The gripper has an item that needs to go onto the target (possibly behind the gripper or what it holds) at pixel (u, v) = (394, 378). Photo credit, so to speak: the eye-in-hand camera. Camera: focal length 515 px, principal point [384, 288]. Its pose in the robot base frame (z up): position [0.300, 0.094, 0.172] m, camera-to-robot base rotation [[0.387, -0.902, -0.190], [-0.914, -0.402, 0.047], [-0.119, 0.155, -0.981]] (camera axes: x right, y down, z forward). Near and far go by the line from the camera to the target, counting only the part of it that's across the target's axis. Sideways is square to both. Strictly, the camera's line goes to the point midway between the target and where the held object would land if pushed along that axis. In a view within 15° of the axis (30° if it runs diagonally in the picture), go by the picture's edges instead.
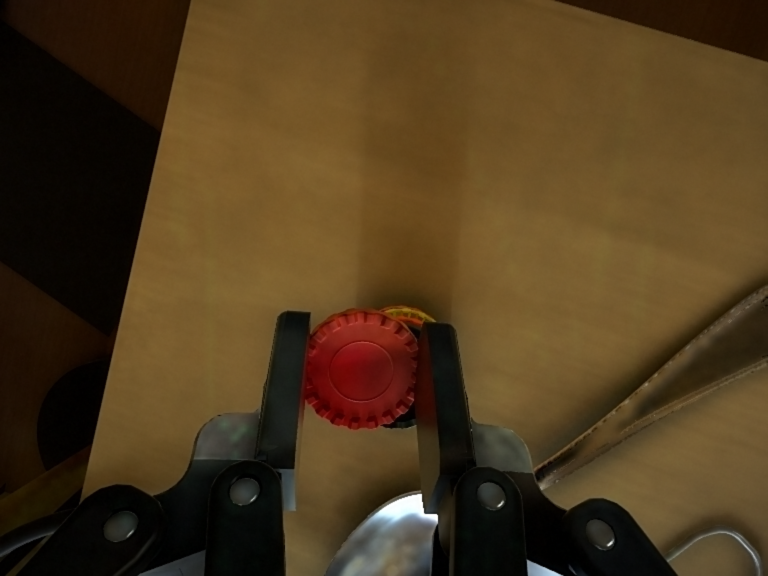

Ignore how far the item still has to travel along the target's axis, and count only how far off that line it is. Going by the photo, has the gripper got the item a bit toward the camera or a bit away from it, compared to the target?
A bit toward the camera, 4.9 mm.
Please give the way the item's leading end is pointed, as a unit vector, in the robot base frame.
[0.00, 0.21, -0.98]
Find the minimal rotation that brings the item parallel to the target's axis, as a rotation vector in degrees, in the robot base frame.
[-12, 0, 0]
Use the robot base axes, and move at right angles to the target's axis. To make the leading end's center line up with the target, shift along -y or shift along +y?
-y
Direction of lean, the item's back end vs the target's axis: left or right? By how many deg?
12 degrees right
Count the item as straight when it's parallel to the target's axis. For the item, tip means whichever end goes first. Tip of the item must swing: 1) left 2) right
2
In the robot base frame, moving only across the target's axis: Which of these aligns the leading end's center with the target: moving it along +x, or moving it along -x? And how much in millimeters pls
4.6 mm -x
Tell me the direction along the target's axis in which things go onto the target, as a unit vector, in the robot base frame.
[0.00, 0.00, -1.00]
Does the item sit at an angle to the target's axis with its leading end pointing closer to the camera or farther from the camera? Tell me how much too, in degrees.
0 degrees
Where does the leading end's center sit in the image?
[361, 365]
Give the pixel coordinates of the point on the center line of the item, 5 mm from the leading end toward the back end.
[362, 373]
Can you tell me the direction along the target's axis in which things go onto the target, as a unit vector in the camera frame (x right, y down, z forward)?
[0.12, -0.16, 0.98]
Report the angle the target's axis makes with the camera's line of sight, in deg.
20
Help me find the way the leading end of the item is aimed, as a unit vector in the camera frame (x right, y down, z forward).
[-0.08, -0.24, 0.97]
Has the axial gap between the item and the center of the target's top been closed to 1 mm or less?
no
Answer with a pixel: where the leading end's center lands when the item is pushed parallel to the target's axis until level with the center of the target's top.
[369, 350]
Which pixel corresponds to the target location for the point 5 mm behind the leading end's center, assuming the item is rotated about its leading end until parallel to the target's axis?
[358, 371]
